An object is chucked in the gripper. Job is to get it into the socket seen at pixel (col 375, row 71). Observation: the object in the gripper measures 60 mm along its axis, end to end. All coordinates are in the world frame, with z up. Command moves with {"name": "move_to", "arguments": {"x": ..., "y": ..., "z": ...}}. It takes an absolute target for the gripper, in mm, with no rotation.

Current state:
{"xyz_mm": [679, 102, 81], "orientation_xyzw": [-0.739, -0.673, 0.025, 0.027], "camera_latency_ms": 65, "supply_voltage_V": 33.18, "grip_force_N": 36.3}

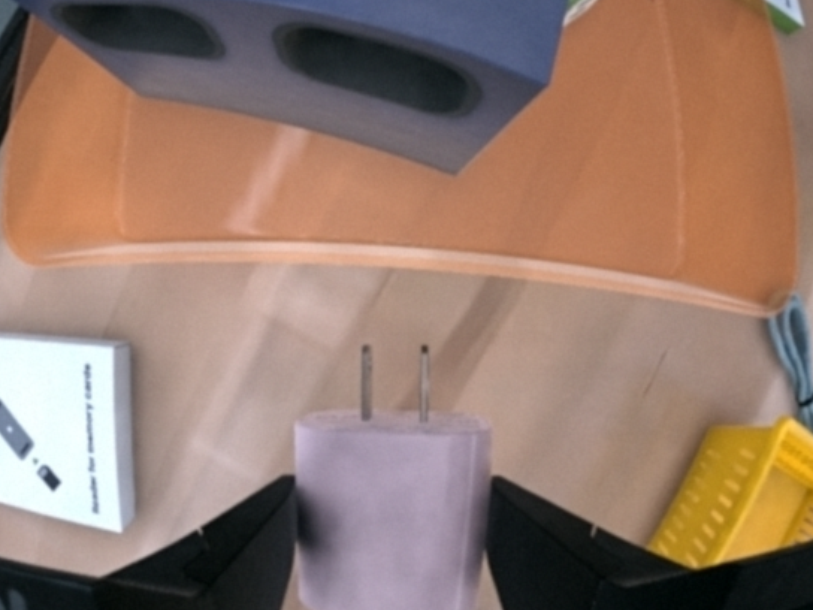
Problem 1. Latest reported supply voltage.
33.18 V
